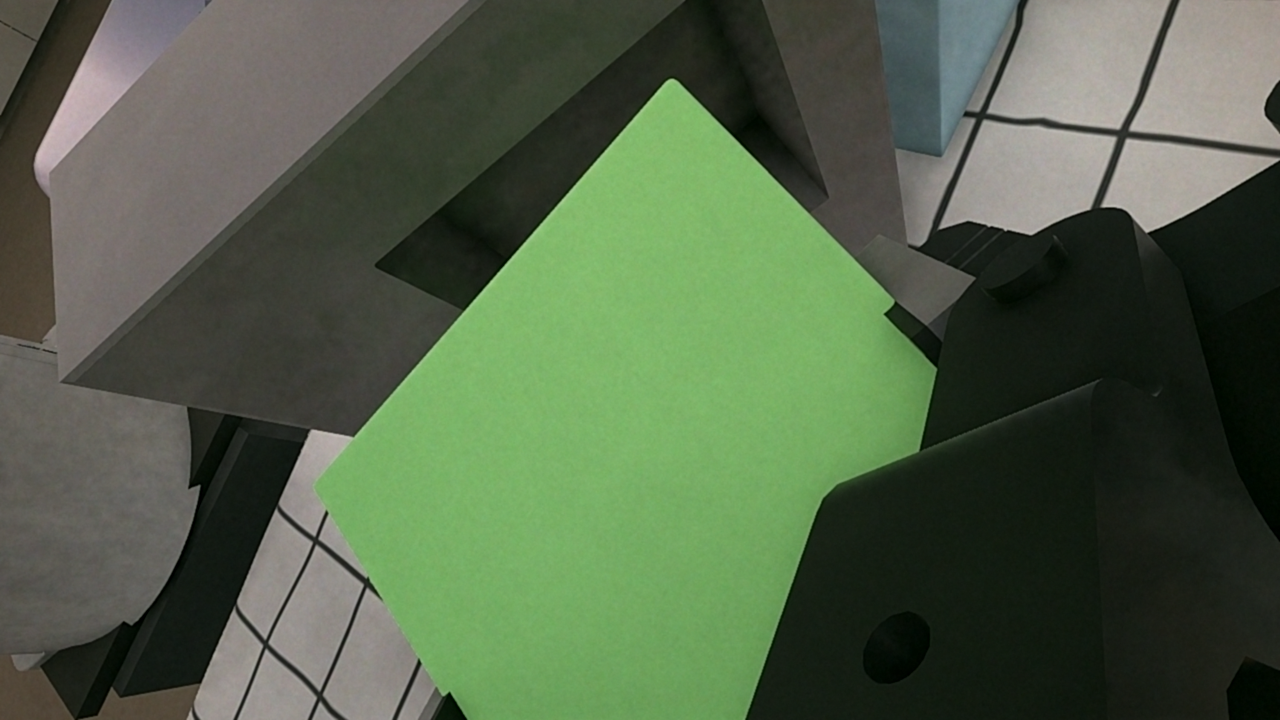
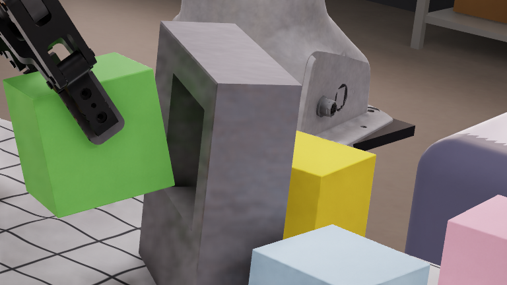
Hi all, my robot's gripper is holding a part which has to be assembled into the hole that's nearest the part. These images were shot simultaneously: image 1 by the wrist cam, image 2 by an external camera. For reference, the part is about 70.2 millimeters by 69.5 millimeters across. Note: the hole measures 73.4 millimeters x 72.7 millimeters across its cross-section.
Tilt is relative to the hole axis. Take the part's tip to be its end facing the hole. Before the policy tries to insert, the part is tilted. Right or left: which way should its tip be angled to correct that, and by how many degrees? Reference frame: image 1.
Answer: Right, 10 degrees
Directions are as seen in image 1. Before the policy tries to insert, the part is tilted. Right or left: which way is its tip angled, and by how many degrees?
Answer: Left, 10 degrees
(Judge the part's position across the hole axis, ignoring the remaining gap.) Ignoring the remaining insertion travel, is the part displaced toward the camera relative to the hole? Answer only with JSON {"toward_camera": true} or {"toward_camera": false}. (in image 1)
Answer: {"toward_camera": true}
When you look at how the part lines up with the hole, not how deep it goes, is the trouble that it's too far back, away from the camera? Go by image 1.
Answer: No
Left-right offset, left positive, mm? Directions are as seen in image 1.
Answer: 16.3 mm
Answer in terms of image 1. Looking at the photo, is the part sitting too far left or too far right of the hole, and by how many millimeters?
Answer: Too far left, 16.3 mm
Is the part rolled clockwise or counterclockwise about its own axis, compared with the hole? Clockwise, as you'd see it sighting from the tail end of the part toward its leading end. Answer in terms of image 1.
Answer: Counterclockwise
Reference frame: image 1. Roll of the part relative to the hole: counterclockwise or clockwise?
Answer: Counterclockwise
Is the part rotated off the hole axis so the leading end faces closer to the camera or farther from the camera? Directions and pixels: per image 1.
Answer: Closer
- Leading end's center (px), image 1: (594, 319)
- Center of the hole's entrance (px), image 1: (643, 226)
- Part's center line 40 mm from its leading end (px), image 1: (750, 509)
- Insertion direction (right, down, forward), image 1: [-0.44, -0.78, 0.44]
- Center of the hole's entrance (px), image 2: (182, 150)
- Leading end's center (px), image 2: (144, 116)
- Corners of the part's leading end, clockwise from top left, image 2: (115, 51), (153, 68), (175, 185), (136, 161)
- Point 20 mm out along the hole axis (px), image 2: (148, 149)
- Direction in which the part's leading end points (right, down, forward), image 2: [0.91, -0.25, 0.33]
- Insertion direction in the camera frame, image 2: [0.95, 0.01, 0.30]
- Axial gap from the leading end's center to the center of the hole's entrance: 20.8 mm
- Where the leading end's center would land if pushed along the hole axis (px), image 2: (179, 117)
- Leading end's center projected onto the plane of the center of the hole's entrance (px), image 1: (548, 233)
